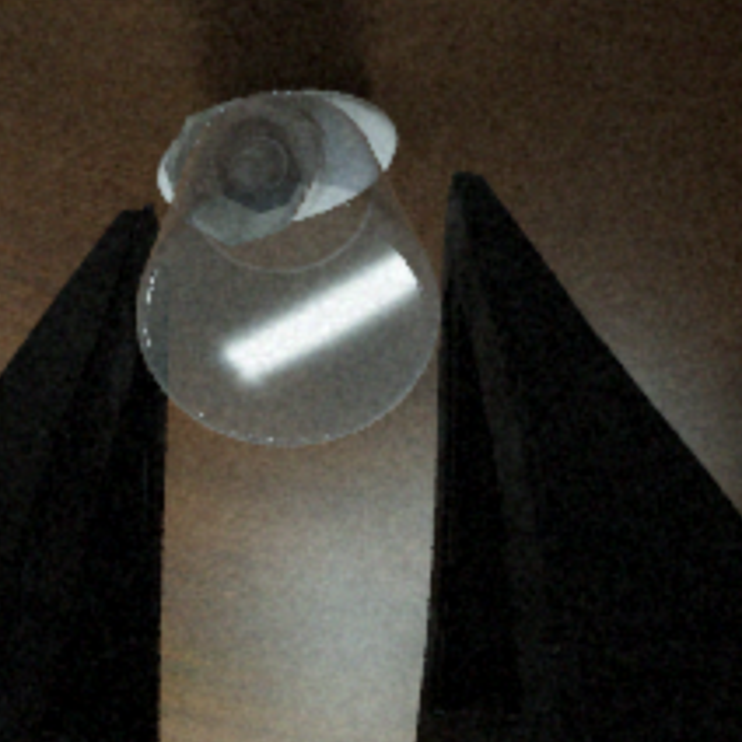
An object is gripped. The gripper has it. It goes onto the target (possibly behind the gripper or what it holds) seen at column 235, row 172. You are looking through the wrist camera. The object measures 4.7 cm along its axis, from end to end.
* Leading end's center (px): (281, 186)
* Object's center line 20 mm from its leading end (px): (283, 232)
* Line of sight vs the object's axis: 17.8 degrees
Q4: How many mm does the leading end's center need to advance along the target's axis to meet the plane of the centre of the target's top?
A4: Hard to tell when looking along the axis: roughly 2 to 14 mm. A look from the side would settle it.
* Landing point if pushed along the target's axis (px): (286, 182)
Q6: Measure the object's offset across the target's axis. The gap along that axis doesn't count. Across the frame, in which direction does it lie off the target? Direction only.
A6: right
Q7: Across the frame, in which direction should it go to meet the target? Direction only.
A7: left
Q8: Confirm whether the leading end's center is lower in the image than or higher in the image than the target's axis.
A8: Lower
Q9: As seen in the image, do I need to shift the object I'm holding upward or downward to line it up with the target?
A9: upward
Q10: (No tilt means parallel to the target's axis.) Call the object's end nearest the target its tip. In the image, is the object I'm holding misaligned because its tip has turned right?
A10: No
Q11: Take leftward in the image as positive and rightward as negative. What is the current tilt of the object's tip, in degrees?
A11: 7.4°
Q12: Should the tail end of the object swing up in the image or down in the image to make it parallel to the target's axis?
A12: Up
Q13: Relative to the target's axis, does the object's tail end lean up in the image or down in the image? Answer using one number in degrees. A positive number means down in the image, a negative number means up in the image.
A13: 12.7
